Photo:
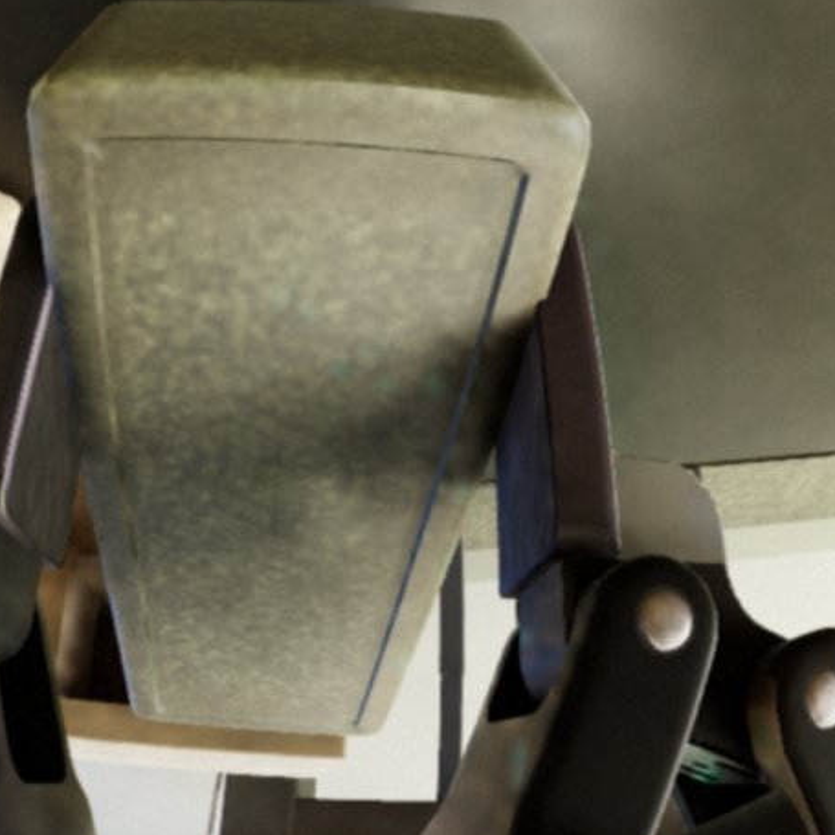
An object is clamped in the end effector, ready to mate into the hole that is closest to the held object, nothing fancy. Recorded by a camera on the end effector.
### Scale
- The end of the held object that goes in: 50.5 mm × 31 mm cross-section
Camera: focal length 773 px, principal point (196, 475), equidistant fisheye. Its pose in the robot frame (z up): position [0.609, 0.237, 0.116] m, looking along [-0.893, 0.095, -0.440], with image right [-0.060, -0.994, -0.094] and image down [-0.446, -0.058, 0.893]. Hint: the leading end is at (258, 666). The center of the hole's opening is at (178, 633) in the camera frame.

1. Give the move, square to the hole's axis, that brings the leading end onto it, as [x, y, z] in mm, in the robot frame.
[0.0, 17.5, -6.7]
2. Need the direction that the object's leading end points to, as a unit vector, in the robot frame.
[-0.96, 0.01, 0.27]
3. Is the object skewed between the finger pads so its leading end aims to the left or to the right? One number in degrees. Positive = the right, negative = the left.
-2
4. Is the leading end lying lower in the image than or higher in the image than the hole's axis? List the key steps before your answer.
Leading end at (258, 666), hole at (178, 633)
Gap along the axis ≈ 3.3 mm
Pushed straight in, it lands at (258, 670)
Its miss has a component of 38.0 px toward the bottom of the picture
Scale that way ≈ 4.55 px/mm
Offset = 38.0 / 4.55 = 8.4 mm
=> lower
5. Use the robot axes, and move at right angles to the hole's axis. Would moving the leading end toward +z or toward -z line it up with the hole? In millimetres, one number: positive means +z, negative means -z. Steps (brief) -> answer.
Move to the right ≈ -16.8 mm, along [0.00, -1.00, -0.09]
Move toward the bottom of the picture ≈ -8.3 mm, along [0.00, -0.09, 1.00]
z: -16.8 × -0.09 + -8.3 × 1.0 = -6.8 mm
=> -6.8
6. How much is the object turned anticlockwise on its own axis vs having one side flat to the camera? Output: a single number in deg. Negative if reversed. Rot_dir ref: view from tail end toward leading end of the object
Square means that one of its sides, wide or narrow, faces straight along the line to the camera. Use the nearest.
1
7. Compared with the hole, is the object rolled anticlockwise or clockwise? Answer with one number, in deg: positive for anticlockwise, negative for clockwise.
-1
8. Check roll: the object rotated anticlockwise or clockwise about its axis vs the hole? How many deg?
clockwise, 1°
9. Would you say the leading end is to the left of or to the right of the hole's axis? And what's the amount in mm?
right, 16.8 mm
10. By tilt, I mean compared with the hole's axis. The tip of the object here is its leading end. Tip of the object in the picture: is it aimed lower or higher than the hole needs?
lower
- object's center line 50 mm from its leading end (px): (273, 513)
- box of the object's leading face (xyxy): [141, 599, 370, 738]
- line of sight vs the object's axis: 28°
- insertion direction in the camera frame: [0.06, 0.45, 0.89]
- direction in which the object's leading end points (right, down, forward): [0.02, 0.67, 0.74]
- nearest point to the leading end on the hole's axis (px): (177, 629)
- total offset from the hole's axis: 18.7 mm
